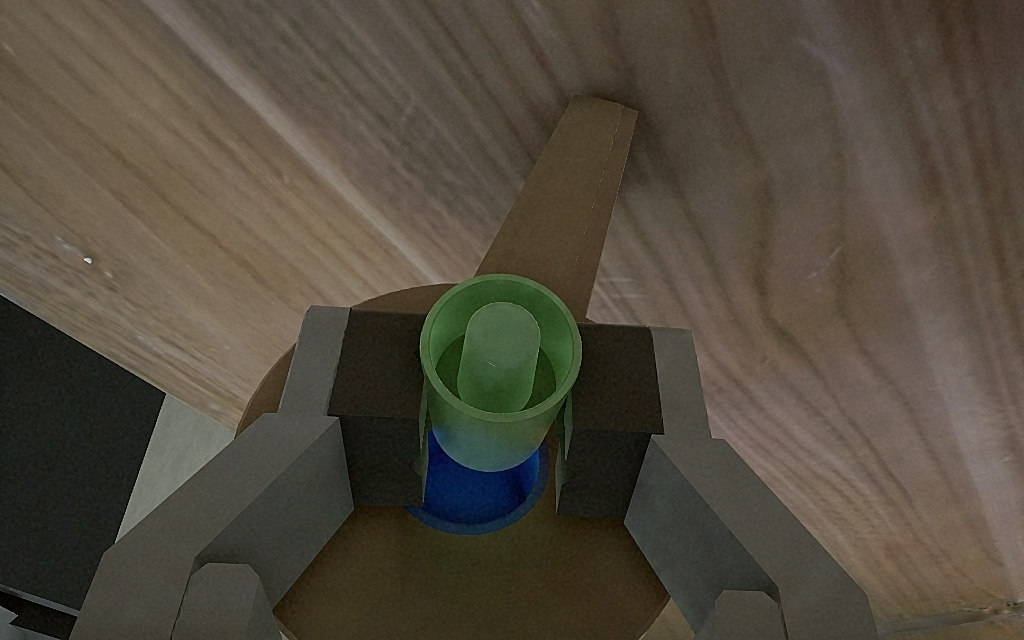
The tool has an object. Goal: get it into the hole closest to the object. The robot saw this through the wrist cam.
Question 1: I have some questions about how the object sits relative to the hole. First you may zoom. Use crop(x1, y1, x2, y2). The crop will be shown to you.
crop(260, 10, 750, 500)
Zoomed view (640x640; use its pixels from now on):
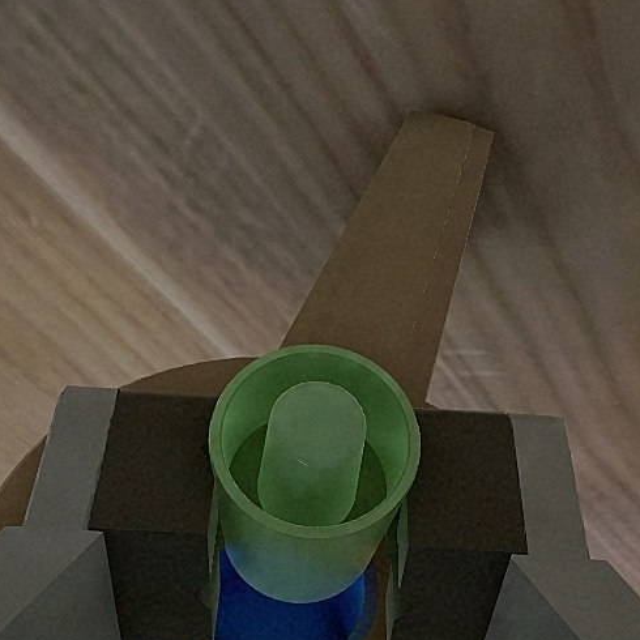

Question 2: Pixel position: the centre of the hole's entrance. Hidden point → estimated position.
(272, 584)

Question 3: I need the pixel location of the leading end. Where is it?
(299, 528)

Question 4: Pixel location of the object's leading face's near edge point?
(290, 603)

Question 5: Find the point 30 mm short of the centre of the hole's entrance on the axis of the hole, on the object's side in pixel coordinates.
(291, 414)

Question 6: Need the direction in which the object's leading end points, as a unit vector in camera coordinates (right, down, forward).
[-0.08, 0.42, 0.91]

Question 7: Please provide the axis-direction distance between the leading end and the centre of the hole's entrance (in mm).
9.2 mm

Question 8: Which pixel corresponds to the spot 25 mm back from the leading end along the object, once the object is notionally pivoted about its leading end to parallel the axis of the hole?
(322, 371)

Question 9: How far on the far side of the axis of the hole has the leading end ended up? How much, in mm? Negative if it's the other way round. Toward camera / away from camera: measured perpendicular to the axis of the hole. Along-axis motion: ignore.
1.7

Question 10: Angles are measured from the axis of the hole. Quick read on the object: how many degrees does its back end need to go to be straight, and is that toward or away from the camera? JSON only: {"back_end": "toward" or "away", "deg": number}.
{"back_end": "away", "deg": 14}
